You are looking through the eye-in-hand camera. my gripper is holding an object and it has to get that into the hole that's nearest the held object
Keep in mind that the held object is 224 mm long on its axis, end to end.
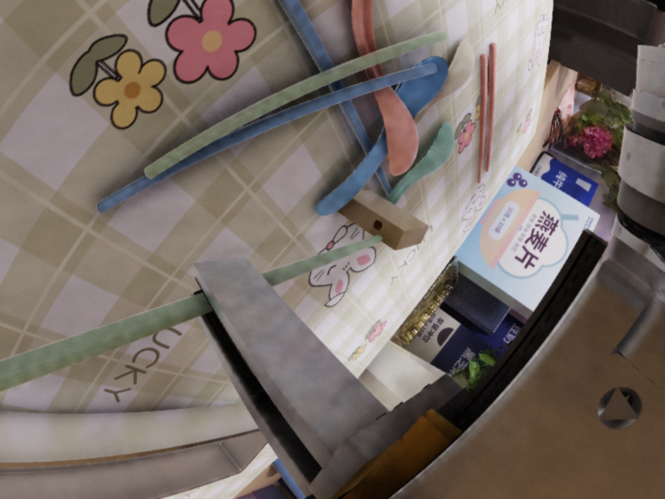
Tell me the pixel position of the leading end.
(379, 238)
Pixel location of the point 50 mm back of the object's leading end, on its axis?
(336, 254)
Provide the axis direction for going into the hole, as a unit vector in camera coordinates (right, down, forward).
[0.65, -0.14, 0.75]
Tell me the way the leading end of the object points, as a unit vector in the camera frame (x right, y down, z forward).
[0.59, -0.20, 0.78]
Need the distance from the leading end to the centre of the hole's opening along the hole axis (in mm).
2.3 mm
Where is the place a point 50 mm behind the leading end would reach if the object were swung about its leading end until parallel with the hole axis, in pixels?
(330, 249)
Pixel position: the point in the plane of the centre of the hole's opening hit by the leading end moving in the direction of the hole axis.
(381, 238)
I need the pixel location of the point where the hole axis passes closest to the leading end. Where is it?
(375, 225)
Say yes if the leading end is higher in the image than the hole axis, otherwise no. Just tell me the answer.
No
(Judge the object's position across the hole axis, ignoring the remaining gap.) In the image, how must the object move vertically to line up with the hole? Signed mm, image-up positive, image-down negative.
+9.0 mm
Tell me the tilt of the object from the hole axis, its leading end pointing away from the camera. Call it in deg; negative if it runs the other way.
3.5
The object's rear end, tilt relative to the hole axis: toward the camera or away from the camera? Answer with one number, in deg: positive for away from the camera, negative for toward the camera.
-3.5
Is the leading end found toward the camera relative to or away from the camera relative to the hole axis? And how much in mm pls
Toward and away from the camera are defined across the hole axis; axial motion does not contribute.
Toward, 1.1 mm
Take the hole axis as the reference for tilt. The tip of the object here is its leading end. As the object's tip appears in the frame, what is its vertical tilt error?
Tip tilted up
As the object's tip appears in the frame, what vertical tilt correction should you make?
Tip tilted down
